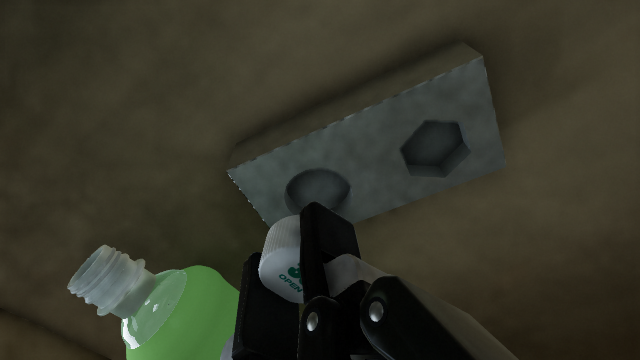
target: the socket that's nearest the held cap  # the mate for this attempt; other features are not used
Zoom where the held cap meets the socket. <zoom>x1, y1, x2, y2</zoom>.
<zoom>220, 120, 400, 300</zoom>
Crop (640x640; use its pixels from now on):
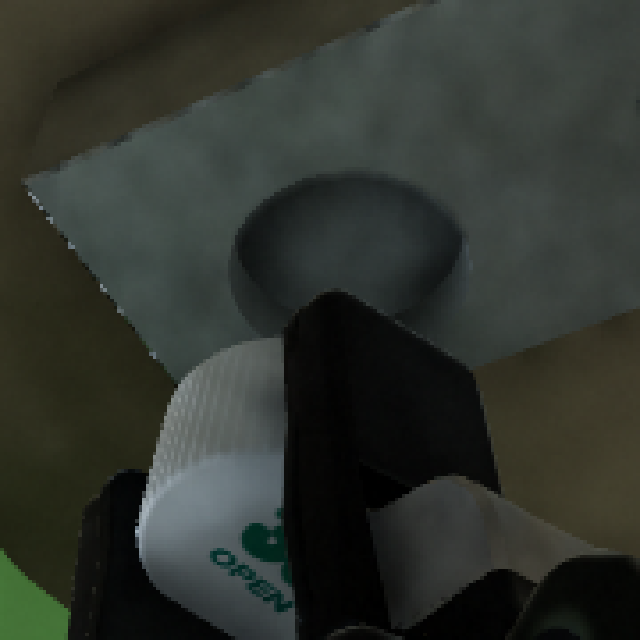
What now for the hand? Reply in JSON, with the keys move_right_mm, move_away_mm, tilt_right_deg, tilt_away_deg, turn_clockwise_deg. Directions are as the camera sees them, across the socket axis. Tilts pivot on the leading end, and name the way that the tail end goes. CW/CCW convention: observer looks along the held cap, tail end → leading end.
{"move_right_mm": 5.4, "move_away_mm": 1.7, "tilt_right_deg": 5, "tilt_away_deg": 0, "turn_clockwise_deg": 0}
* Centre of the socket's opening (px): (350, 274)
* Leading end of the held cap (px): (304, 443)
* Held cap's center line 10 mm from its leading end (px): (294, 514)
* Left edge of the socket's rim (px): (228, 274)
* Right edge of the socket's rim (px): (471, 274)
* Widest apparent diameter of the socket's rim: 243 px
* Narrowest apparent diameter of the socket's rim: 194 px
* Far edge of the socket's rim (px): (349, 366)
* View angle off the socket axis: 37°
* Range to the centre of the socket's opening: 16.2 cm
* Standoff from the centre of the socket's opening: 32 mm
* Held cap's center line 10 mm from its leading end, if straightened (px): (302, 514)
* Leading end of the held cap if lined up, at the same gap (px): (354, 454)
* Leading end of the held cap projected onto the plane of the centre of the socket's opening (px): (308, 264)
